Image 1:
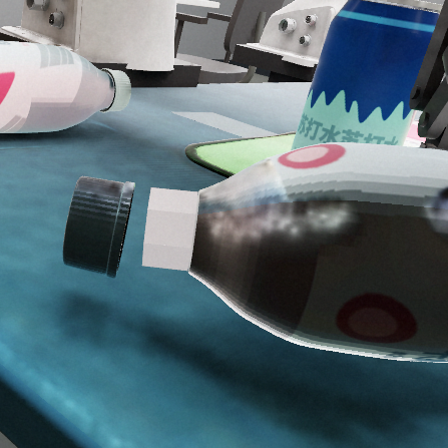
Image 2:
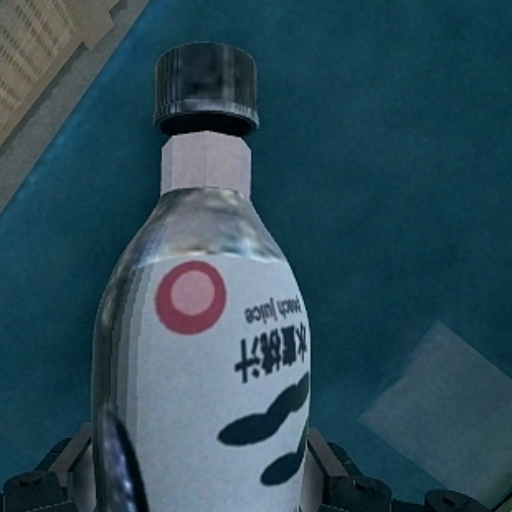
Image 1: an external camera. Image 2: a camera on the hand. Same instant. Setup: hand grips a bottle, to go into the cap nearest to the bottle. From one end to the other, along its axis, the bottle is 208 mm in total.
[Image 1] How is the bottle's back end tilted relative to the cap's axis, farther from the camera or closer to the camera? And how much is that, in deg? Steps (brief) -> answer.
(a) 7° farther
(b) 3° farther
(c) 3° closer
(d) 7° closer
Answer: If it were straight, the bottle would be seen about 91° from end-on
It's seen about 88° from end-on
Its back end leans 91 - 88 = 3° closer to the camera, so its leading end points farther from the camera
Answer: c
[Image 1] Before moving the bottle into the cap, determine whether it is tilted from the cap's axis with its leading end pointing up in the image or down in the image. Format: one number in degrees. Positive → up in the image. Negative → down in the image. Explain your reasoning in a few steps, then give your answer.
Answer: Leading end at [147, 227]
50 mm back along its center line: [297, 243]
If it were straight, that would be at [292, 255]
The difference has a component of 12.3 px up in the image
At about 3.02 px/mm, that's 12.3 / 3.02 = 4.1 mm
Its back end leans asin(4.1 / 50) = 5° that way, so its leading end points down in the image
Answer: -5
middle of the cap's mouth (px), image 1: [125, 231]
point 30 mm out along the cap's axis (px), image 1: [211, 247]
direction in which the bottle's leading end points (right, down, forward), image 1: [-0.98, -0.12, 0.12]
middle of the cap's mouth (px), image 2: [205, 128]
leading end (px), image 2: [206, 149]
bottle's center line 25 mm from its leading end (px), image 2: [204, 228]
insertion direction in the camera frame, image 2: [0.01, -0.99, -0.12]
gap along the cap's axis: 7.0 mm
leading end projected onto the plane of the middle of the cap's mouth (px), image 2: [206, 125]
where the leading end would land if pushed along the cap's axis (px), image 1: [126, 223]
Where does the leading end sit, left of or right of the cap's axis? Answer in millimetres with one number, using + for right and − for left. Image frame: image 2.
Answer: 0.3
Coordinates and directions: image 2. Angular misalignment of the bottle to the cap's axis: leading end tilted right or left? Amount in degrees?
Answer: 1° right
